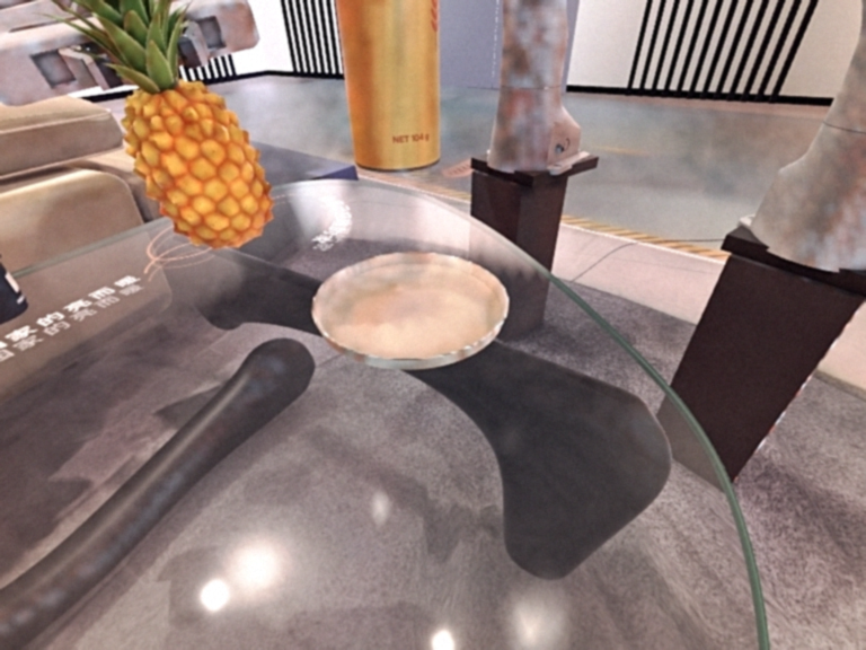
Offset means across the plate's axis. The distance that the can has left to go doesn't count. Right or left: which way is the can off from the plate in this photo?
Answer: It's off to the left.
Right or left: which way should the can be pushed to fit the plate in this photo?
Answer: It should be pushed to the right.
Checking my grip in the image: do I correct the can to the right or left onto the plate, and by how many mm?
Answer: Right, 4.0 mm
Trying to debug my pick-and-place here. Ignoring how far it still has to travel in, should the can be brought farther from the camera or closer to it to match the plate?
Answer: Farther
